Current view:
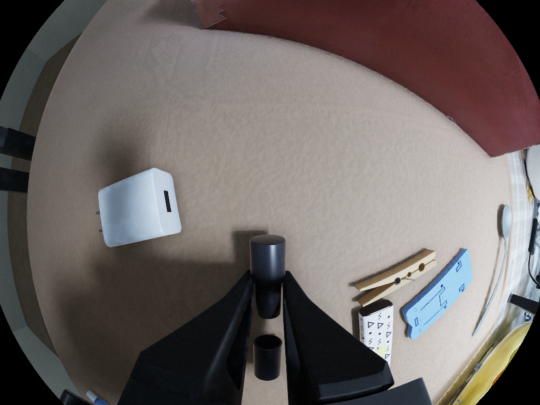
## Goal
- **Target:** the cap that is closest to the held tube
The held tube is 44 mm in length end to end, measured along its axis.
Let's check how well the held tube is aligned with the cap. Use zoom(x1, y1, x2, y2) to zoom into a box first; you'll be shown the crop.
zoom(180, 180, 380, 380)
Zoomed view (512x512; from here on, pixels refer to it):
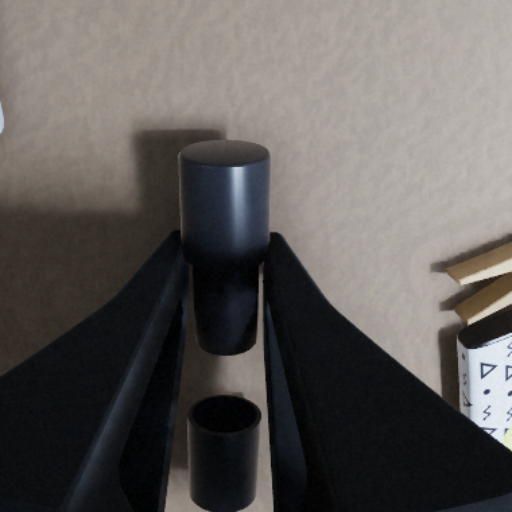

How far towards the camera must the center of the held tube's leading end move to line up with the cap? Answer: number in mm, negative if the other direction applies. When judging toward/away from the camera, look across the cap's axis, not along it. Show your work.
Leading end at (226, 337), cap at (224, 413)
Gap along the axis ≈ 23.5 mm
Pushed straight in, it lands at (224, 418)
Its miss has a component of 4.4 px towards the camera
Scale that way ≈ 2.37 px/mm
Offset = 4.4 / 2.37 = 1.9 mm
Answer: -1.9

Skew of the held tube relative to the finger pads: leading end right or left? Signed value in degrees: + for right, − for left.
+1

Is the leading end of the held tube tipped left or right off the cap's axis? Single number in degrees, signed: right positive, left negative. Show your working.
Leading end at (226, 337)
30 mm back along its center line: (225, 216)
If it were straight, that would be at (229, 209)
The difference has a component of 3.5 px left
At about 4.98 px/mm, that's 3.5 / 4.98 = 0.7 mm
Its rear end leans asin(0.7 / 30) = 1° that way, so its leading end points right
Answer: +1

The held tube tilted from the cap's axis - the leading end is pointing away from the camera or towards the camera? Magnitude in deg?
9° away

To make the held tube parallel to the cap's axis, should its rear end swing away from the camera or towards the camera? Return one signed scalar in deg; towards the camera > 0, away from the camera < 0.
-9
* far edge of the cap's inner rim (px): (224, 396)
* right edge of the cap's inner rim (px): (257, 414)
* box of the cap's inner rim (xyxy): [191, 396, 257, 433]
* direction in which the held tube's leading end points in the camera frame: [0.00, 0.99, 0.10]
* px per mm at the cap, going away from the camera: 2.3
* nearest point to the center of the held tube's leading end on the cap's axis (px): (226, 333)
